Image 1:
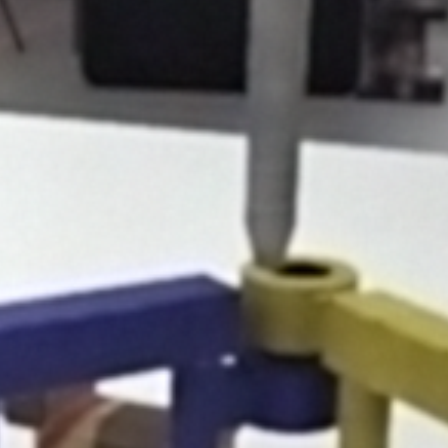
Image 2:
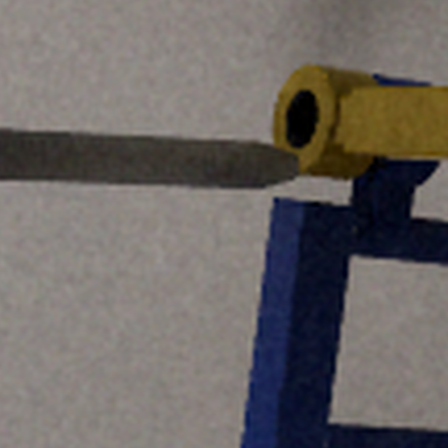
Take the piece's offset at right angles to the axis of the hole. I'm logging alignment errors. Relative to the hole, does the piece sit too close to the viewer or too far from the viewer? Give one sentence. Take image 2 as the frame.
It sits too close to the viewer.
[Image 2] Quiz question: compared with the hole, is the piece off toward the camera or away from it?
Toward it
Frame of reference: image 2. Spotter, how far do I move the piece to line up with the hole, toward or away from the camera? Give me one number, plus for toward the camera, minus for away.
-2.6 mm
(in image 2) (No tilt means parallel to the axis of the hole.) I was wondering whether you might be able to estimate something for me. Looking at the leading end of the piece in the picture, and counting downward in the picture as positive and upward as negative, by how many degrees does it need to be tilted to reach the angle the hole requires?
+3°
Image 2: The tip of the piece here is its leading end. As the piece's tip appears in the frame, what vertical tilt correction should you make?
Tip tilted down
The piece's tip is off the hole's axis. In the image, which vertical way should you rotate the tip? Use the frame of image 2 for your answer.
Down
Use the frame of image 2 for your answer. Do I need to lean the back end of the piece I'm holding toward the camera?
No.
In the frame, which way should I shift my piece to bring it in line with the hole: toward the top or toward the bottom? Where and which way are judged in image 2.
top
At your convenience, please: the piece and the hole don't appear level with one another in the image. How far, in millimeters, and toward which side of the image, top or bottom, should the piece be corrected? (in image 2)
Toward the top, 6.1 mm
